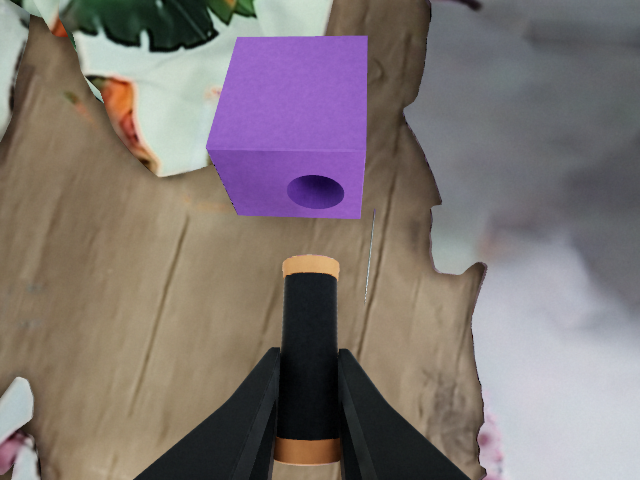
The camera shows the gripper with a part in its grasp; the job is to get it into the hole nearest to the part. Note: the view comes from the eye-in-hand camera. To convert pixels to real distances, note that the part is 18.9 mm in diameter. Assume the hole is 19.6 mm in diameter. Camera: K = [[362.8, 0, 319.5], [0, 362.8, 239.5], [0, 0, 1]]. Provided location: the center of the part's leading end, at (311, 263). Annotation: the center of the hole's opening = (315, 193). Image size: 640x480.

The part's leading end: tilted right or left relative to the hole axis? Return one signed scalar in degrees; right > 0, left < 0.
-4
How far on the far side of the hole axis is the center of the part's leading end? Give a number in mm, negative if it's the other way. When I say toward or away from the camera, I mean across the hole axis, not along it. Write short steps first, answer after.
Leading end at (311, 263), hole at (315, 193)
Gap along the axis ≈ 21.8 mm
Pushed straight in, it lands at (315, 209)
Its miss has a component of 15.7 px farther from the camera
Scale that way ≈ 1.6 px/mm
Offset = 15.7 / 1.6 = 9.8 mm
Answer: 9.8
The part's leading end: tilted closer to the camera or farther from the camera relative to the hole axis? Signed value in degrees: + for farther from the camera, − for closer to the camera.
-6
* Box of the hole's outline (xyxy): [286, 175, 344, 209]
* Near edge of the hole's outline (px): (317, 175)
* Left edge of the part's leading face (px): (282, 262)
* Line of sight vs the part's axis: 72°
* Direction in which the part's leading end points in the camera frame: [0.01, -0.93, 0.38]
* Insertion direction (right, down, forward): [0.07, -0.88, 0.47]
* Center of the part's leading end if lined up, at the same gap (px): (310, 250)
